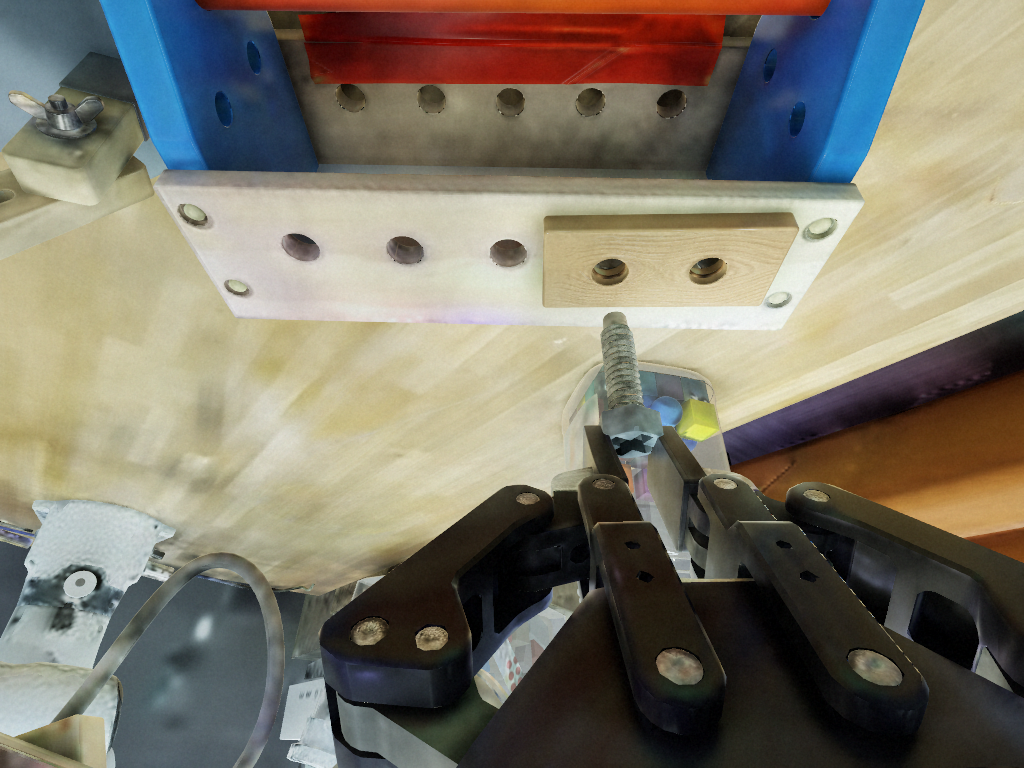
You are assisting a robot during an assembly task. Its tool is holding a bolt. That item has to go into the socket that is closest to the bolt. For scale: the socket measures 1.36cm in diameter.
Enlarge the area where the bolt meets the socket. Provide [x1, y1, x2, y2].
[510, 210, 710, 410]
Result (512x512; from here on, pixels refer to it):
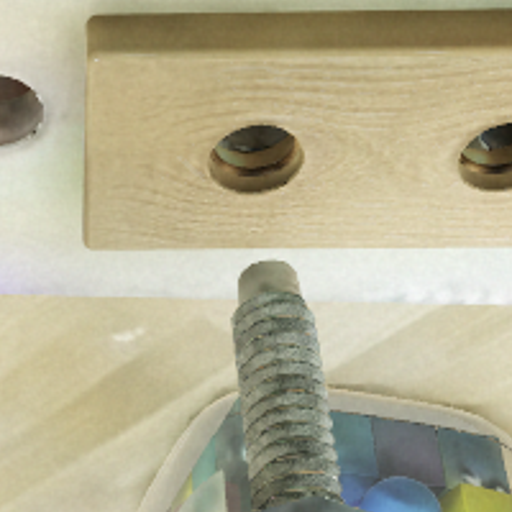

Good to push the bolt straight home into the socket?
No. Move the bolt 2.3 mm toward the viewer. Then slide it straight in.
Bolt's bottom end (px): (266, 276)
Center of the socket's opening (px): (255, 161)
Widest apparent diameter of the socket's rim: 94 px
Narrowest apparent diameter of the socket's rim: 66 px
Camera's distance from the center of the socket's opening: 20.9 cm
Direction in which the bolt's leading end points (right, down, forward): [0.00, -0.84, 0.55]
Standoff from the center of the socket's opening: 20.5 mm
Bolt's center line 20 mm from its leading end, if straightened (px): (279, 391)
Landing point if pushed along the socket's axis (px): (255, 172)
